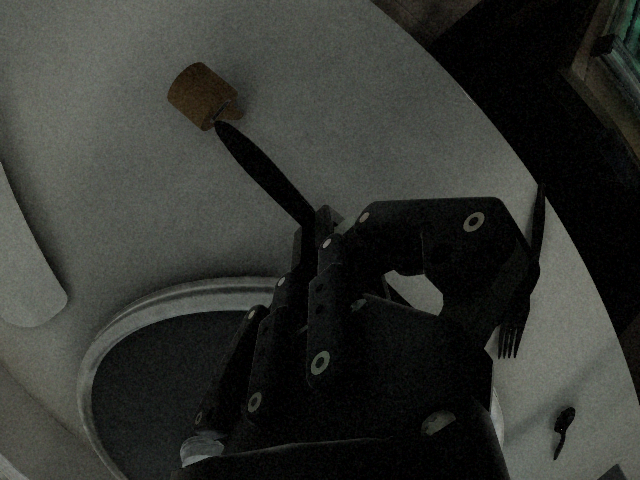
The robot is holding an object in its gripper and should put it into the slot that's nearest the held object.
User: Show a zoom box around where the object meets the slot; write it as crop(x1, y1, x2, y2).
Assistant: crop(170, 70, 290, 190)
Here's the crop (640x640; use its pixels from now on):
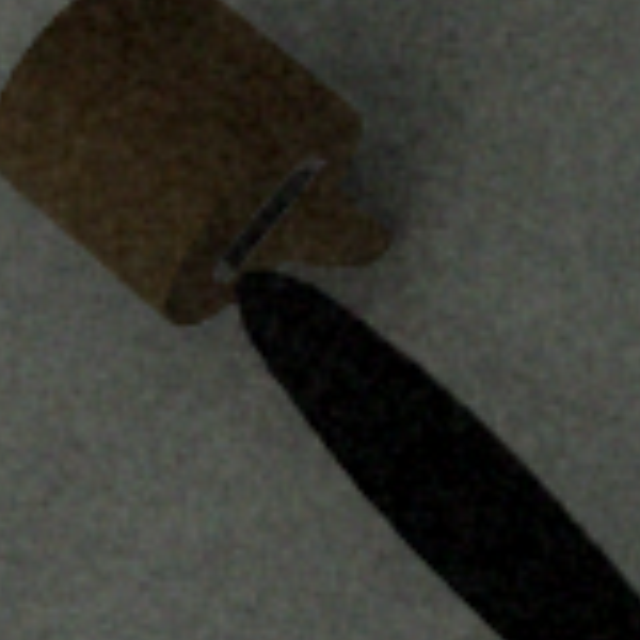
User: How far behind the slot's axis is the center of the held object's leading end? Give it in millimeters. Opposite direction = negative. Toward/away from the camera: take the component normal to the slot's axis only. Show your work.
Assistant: Leading end at (243, 276), slot at (265, 219)
Gap along the axis ≈ 3.5 mm
Pushed straight in, it lands at (217, 253)
Its miss has a component of 13.7 px toward the viewer
Scale that way ≈ 3.2 px/mm
Offset = 13.7 / 3.2 = 4.3 mm
=> -4.3
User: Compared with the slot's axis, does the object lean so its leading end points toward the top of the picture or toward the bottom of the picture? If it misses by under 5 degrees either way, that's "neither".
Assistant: neither
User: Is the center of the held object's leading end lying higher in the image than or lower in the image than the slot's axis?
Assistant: Lower
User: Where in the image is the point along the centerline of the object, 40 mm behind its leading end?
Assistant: (535, 569)
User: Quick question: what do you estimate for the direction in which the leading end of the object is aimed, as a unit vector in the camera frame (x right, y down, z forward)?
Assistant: [-0.69, -0.70, -0.19]
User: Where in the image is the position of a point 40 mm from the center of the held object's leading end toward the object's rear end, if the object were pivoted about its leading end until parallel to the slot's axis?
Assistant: (555, 547)
